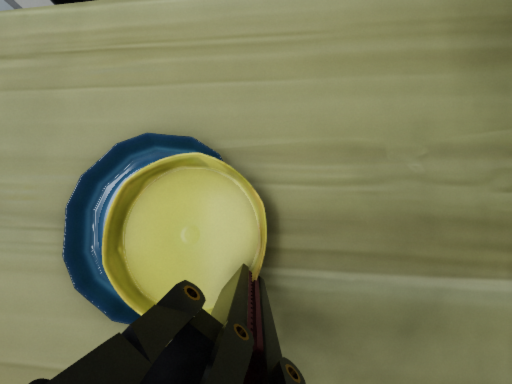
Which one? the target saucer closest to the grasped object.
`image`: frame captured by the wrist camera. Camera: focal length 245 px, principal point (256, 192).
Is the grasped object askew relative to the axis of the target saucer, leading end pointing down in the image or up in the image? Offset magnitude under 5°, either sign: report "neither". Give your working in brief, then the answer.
Leading end at (191, 234)
10 mm back along its center line: (185, 234)
If it were straight, that would be at (185, 234)
The difference has a component of 0.0 px down in the image
At about 1.54 px/mm, that's 0.0 / 1.54 = 0.0 mm
Its tail end leans asin(0.0 / 10) = 0° that way
So: neither

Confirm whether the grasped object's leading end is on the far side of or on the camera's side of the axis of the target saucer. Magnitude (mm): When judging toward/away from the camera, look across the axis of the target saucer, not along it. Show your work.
Leading end at (191, 234), target saucer at (150, 222)
Gap along the axis ≈ 0.6 mm
Pushed straight in, it lands at (191, 234)
Its miss has a component of 42.5 px towards the camera
Scale that way ≈ 1.34 px/mm
Offset = 42.5 / 1.34 = 31.7 mm
So: 31.7 mm to the camera's side

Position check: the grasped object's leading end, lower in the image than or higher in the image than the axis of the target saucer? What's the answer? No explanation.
lower

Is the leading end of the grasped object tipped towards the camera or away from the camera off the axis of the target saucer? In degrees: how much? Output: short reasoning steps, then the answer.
If it were straight, the grasped object would be seen about 20° from end-on
It's seen about 20° from end-on
Its tail end leans 20 - 20 = 0°
So: 0°
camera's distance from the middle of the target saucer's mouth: 19.4 cm
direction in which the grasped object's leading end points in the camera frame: [0.10, 0.18, 0.98]
